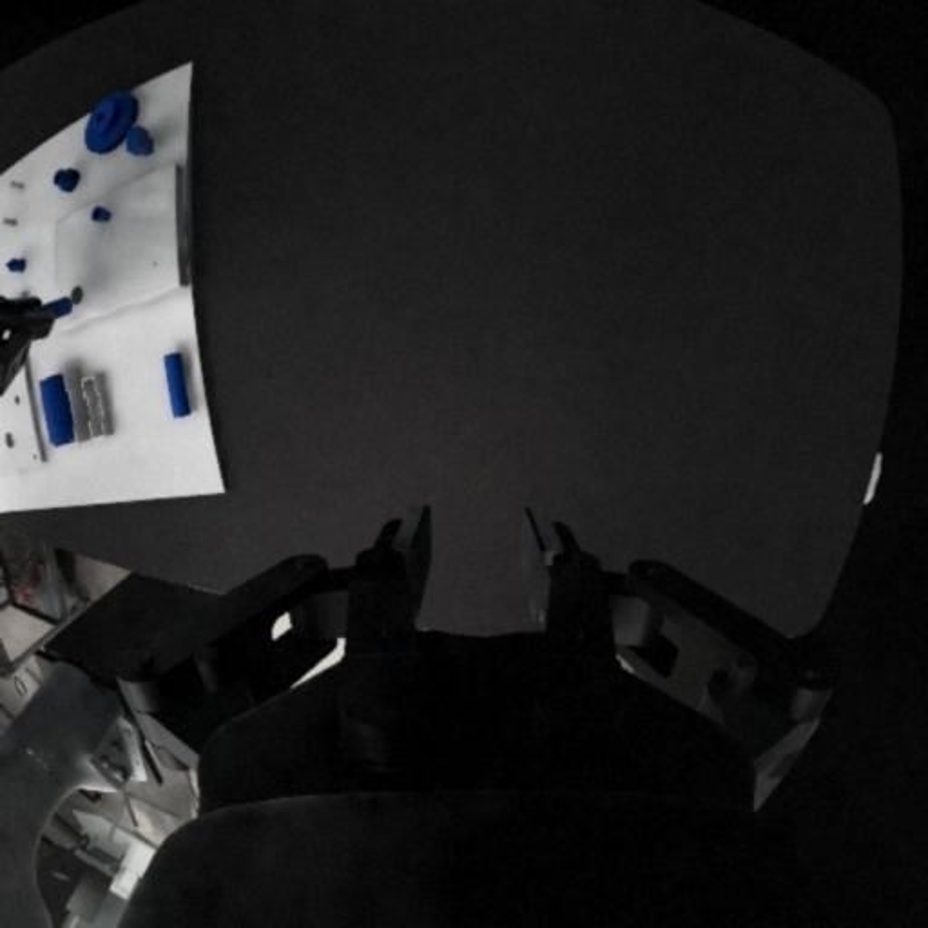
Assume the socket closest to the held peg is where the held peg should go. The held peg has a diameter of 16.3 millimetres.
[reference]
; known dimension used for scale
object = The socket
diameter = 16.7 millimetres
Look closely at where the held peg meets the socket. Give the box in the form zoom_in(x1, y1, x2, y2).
zoom_in(0, 190, 190, 380)
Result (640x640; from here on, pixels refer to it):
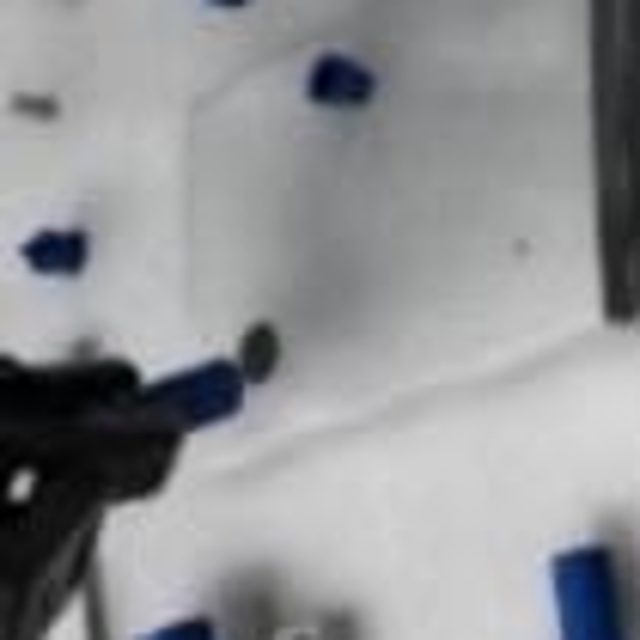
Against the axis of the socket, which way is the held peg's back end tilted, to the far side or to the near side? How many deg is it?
Hard to tell from this view: somewhere between 13 degrees to the near side and 21 degrees to the far side. A closer look or another angle would help.
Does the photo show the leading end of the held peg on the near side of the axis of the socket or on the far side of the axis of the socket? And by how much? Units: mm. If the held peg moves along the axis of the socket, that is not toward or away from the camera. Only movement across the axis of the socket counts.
Unclear from this view: probably between 8.0 mm to the near side and 4.0 mm to the far side. A closer look or another angle would help.
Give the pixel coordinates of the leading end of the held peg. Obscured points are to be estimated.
(226, 386)
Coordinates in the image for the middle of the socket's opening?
(257, 353)
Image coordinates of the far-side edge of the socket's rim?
(238, 353)
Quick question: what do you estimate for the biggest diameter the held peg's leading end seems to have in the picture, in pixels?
61
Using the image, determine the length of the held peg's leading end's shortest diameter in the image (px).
35
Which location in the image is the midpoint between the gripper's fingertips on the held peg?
(128, 424)
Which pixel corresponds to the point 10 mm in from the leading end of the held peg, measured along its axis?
(199, 397)
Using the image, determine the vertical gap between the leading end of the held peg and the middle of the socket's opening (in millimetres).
9.2
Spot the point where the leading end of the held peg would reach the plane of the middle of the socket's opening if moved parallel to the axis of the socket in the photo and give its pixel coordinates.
(250, 386)
